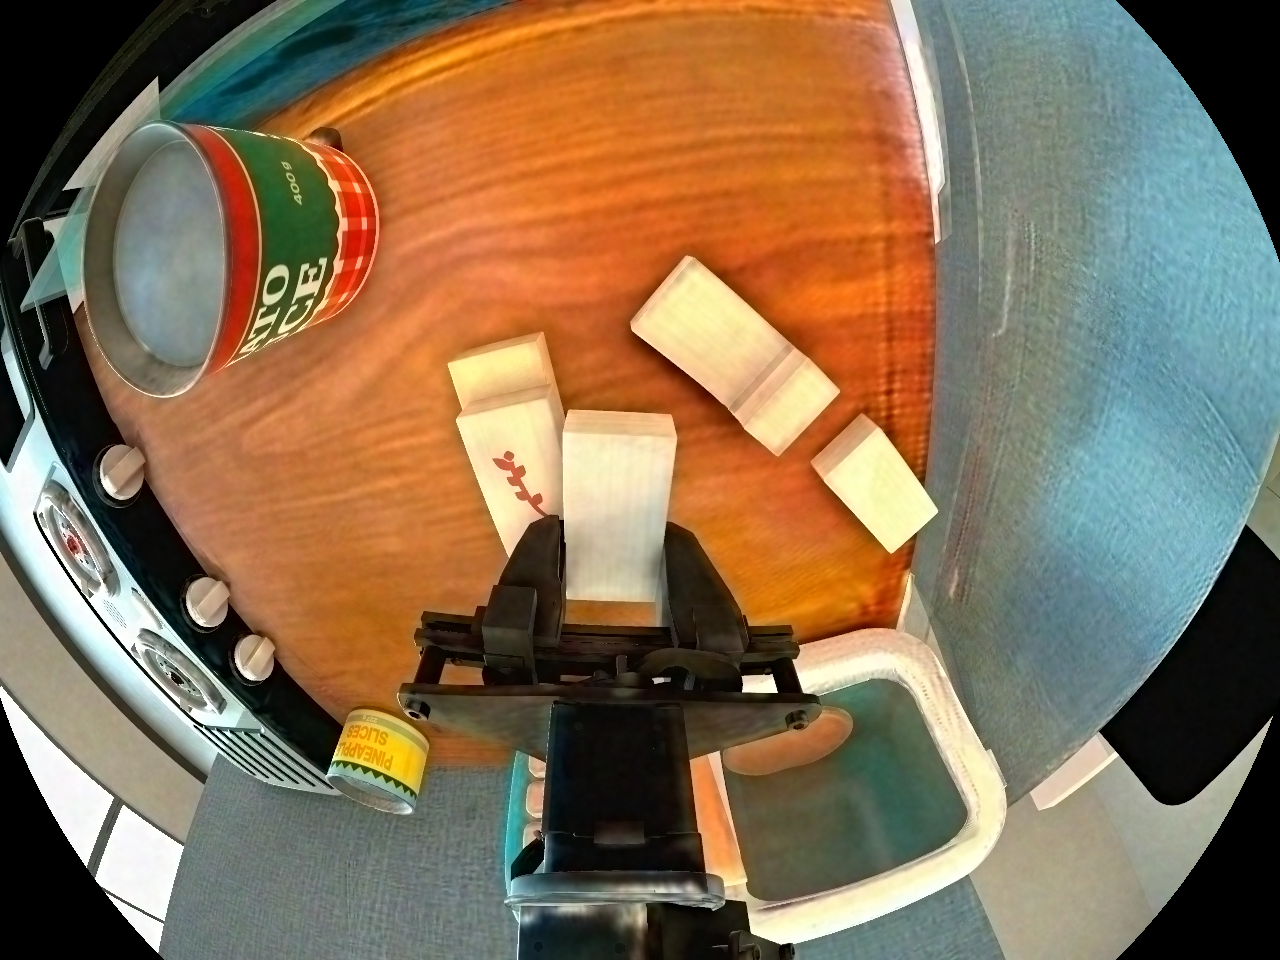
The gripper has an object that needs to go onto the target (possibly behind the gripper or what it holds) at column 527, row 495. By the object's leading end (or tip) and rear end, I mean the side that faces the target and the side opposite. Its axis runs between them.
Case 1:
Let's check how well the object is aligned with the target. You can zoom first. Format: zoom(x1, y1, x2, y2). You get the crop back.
zoom(370, 220, 880, 730)
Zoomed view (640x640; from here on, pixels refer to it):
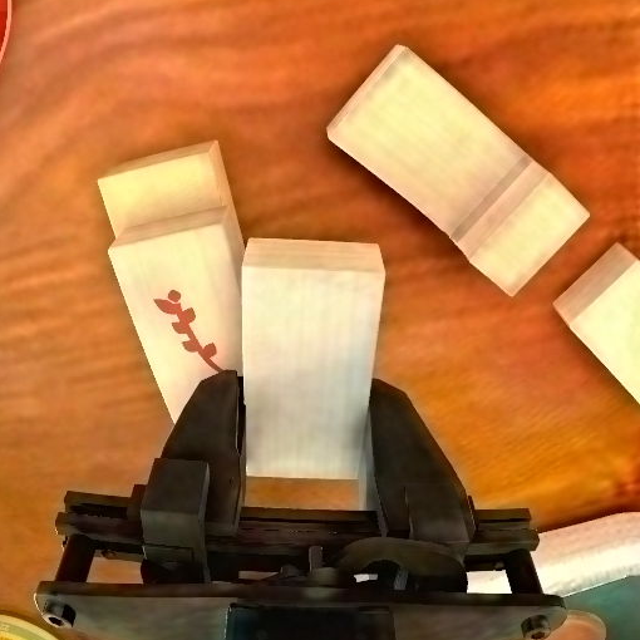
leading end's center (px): (307, 352)
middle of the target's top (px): (198, 345)
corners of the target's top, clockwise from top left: (104, 248), (224, 222), (282, 427), (180, 442)
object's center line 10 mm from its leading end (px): (307, 376)
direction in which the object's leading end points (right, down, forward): [-0.04, -0.53, 0.85]
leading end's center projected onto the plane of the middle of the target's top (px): (307, 347)
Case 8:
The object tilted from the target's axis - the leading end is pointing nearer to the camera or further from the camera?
nearer
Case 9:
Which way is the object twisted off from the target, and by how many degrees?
Clockwise, 14°
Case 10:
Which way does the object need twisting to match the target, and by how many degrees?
Counterclockwise, 14°
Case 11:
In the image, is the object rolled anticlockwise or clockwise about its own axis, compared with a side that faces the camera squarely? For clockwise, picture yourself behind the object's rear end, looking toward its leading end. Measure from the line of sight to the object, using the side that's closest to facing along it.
clockwise
